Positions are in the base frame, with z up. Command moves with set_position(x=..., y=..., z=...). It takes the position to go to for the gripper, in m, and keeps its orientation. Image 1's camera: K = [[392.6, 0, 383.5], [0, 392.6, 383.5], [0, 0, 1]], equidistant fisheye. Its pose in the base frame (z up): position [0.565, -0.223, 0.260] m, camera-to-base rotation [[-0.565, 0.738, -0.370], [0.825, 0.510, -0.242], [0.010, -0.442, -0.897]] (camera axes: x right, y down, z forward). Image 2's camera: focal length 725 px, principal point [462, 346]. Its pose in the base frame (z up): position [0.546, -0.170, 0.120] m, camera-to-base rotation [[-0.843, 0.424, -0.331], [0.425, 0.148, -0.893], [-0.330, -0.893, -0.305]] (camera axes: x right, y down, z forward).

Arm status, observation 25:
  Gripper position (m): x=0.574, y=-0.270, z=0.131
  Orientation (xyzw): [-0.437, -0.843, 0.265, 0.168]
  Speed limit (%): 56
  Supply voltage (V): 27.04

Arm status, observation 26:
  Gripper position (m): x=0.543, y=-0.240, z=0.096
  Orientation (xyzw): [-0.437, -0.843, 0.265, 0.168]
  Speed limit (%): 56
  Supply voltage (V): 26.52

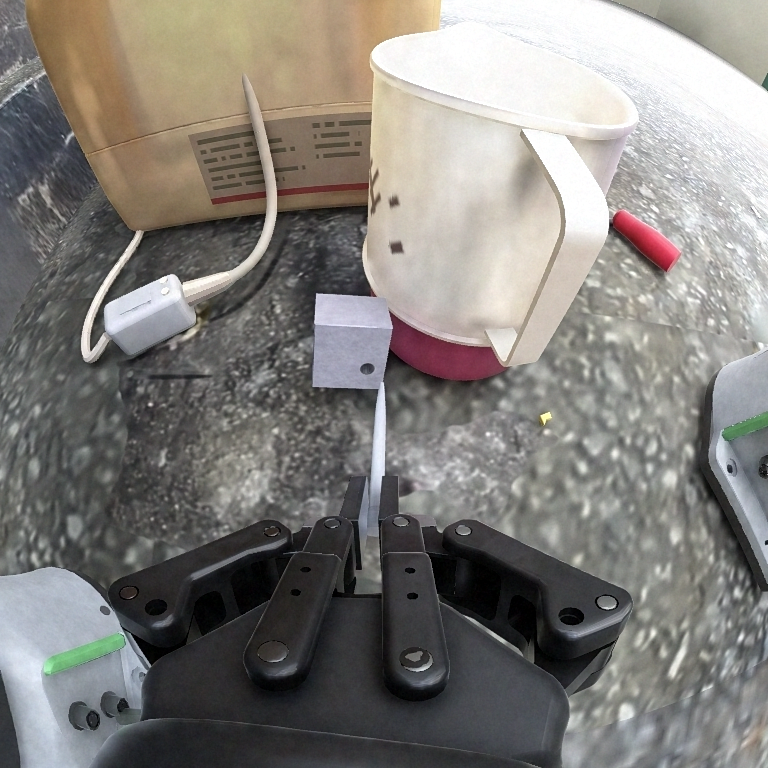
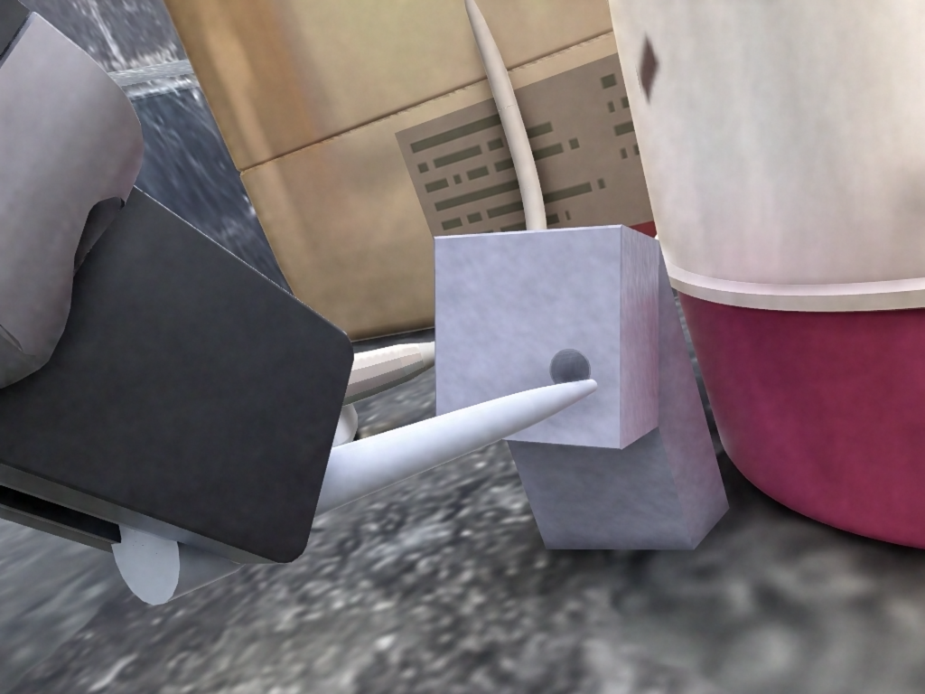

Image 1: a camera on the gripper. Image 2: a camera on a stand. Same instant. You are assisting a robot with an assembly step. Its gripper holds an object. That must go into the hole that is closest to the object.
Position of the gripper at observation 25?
x=0.574, y=-0.270, z=0.131

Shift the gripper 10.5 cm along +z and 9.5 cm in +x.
set_position(x=0.638, y=-0.240, z=0.201)
